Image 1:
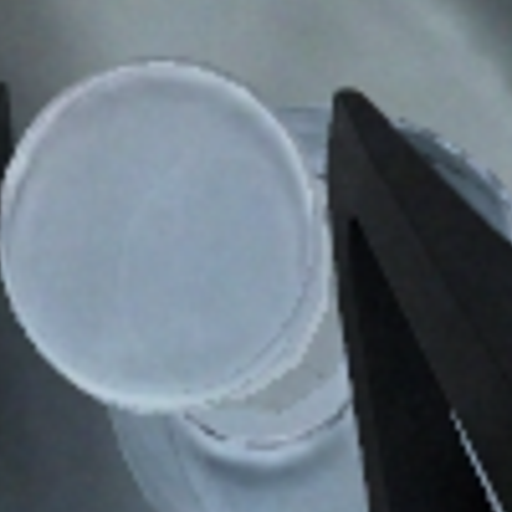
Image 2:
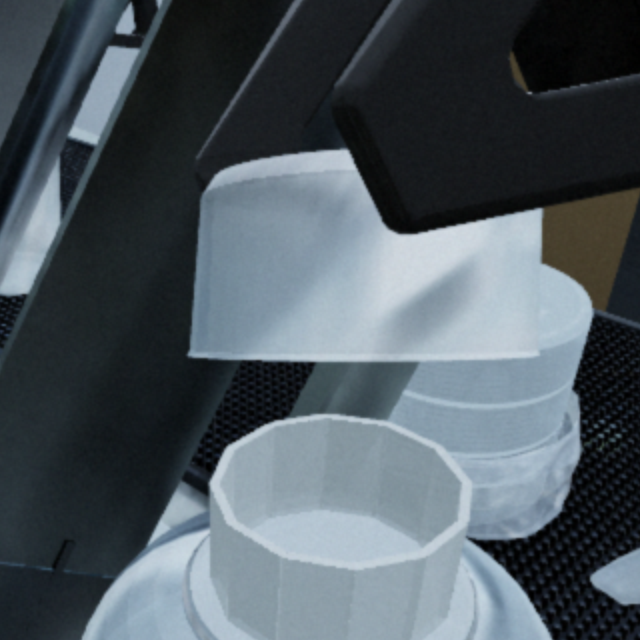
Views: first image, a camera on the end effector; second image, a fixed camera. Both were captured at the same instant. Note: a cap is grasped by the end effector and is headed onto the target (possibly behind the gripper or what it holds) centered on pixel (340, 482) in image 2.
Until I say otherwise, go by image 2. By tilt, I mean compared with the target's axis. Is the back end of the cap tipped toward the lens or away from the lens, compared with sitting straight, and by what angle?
Away from the lens, 26°

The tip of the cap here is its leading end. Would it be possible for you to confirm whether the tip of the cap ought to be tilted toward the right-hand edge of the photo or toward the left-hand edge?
It ought to be tilted toward the left-hand edge.

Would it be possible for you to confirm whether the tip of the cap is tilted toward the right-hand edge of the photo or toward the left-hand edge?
It is tilted toward the right-hand edge.
